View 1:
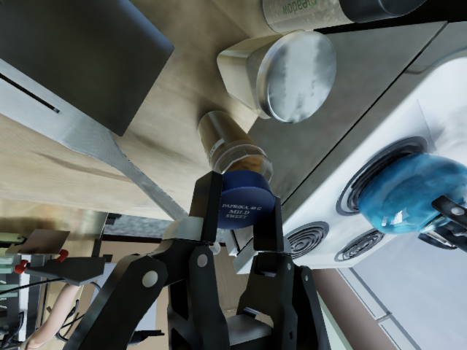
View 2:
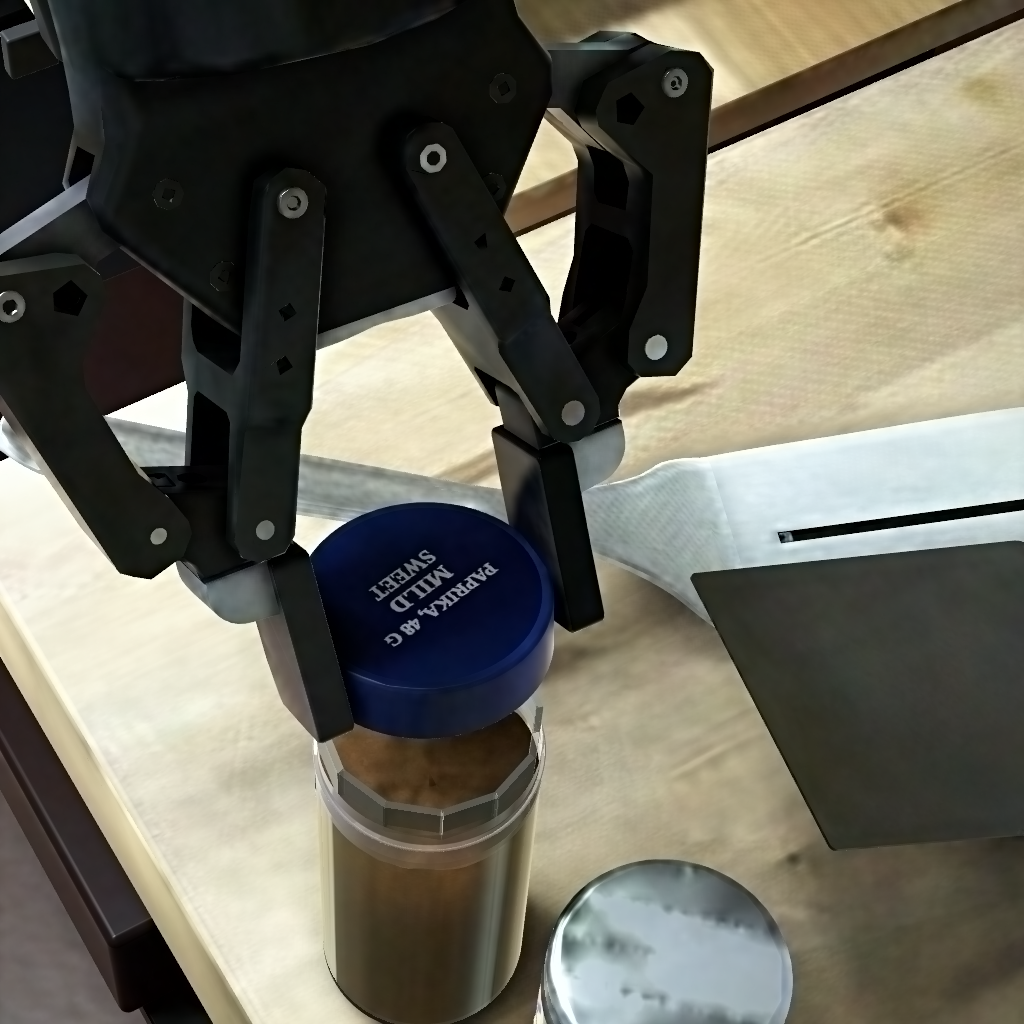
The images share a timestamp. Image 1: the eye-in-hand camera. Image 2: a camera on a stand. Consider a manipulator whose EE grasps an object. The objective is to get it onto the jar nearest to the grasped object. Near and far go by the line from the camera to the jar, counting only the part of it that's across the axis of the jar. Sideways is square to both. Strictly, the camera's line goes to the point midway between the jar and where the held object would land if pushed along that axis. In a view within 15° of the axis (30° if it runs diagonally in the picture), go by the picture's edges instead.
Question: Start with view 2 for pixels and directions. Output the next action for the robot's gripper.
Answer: Tilt the object's back end 2 degrees right and 9 degrees to the near side, pivoting on its leading end. Move the object 2 mm right and 12 mm to the near side. Then push it straight on.
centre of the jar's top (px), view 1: [247, 179]
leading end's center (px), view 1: [236, 195]
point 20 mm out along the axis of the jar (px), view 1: [258, 198]
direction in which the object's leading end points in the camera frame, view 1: [-0.17, -0.68, 0.72]
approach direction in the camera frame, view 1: [-0.30, -0.58, 0.76]
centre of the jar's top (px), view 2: [431, 715]
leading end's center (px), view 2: [426, 639]
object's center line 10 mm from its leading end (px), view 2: [425, 603]
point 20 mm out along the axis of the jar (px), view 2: [434, 659]
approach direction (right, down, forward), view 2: [-0.06, 0.57, 0.82]
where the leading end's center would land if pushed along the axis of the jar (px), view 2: [425, 658]
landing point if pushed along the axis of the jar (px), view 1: [233, 189]
